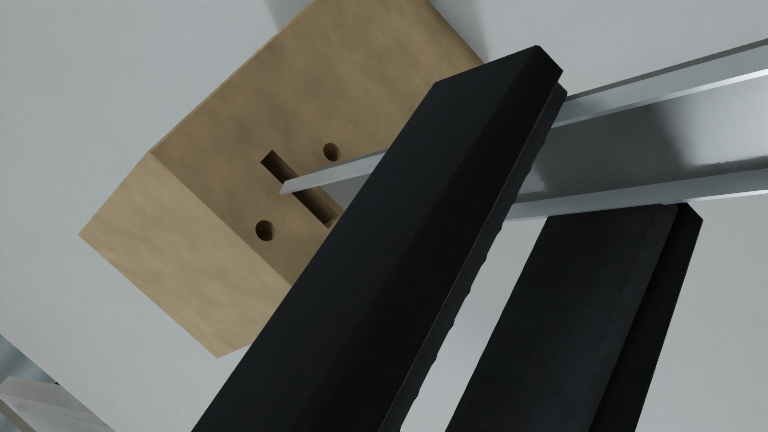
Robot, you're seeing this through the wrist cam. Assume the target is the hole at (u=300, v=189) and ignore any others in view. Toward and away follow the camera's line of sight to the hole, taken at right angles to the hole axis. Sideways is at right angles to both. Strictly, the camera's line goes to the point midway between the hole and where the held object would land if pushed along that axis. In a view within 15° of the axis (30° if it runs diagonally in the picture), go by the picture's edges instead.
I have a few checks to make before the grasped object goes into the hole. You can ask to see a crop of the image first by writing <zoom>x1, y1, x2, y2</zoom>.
<zoom>230, 120, 490, 380</zoom>
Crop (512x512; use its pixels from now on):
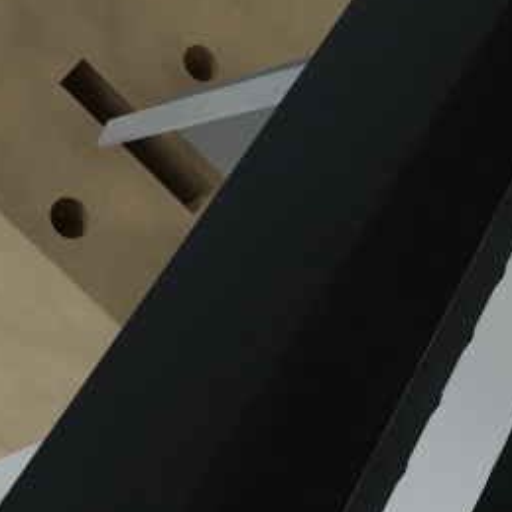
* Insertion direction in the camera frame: [-0.56, 0.31, 0.77]
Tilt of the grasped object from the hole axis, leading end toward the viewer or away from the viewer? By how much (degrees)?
Away, 10 deg
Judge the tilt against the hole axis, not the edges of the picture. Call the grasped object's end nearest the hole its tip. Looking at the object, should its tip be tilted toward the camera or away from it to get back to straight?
toward
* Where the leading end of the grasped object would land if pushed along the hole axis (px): (155, 191)
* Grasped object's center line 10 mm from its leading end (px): (226, 166)
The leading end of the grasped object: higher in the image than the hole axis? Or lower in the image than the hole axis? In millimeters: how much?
Lower, 6 mm
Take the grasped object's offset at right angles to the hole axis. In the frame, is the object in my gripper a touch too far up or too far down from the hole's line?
down
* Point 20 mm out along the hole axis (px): (234, 67)
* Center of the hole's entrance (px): (138, 136)
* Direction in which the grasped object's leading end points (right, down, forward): [-0.54, 0.08, 0.84]
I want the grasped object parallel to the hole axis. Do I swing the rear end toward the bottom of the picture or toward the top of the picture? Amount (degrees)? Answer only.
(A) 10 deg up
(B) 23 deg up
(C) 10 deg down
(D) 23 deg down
A
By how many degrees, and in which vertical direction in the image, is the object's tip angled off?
10° up
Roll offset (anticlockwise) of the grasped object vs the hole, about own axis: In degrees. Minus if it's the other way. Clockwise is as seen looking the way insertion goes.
17
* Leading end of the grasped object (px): (179, 175)
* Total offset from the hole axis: 6 mm
